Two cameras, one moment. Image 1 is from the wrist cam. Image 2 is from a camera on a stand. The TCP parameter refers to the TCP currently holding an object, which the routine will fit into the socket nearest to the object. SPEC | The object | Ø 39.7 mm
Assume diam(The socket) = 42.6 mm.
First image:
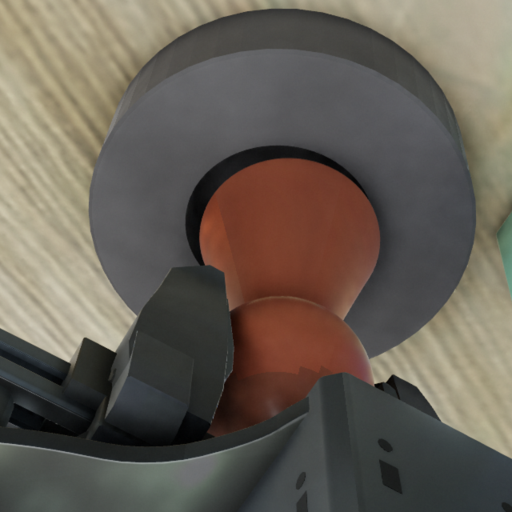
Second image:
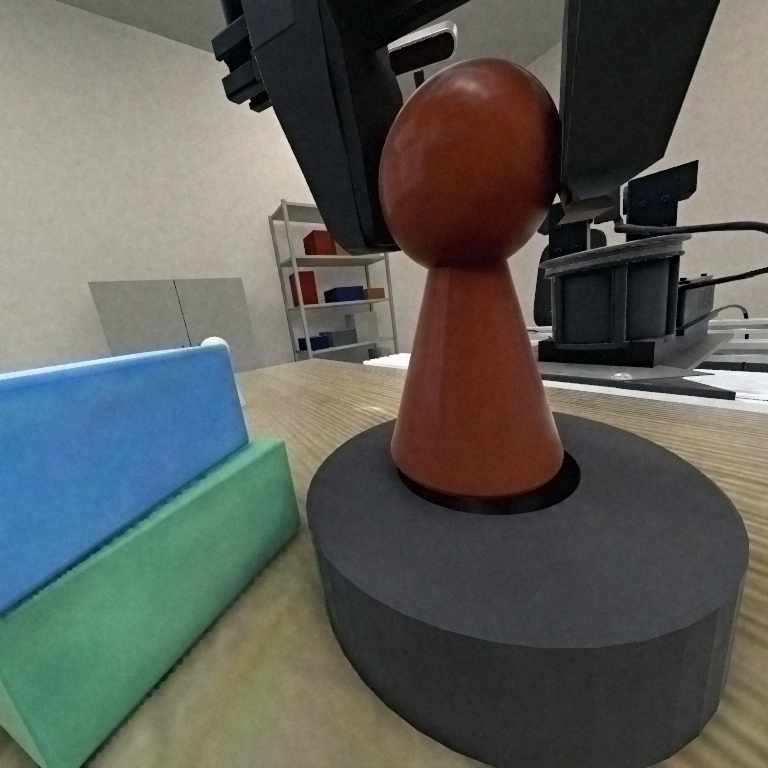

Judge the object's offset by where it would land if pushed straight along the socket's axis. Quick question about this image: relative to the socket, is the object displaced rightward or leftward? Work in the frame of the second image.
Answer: It's displaced leftward.

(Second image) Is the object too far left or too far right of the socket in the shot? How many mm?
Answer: Left, 2.2 mm

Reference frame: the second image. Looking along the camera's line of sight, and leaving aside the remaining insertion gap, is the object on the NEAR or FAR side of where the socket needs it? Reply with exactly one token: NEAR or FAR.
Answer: NEAR

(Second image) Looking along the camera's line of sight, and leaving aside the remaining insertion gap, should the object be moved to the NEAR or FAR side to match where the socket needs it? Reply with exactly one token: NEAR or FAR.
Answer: FAR

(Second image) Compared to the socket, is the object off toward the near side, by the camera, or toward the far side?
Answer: Toward the near side, 1.1 mm.

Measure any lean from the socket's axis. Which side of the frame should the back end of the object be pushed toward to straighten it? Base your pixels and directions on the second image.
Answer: Left

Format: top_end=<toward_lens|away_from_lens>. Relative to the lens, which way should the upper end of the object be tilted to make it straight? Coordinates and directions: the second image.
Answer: top_end=away_from_lens

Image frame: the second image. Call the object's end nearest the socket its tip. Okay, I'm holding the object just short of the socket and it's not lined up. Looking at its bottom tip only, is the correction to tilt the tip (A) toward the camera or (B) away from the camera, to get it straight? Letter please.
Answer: A
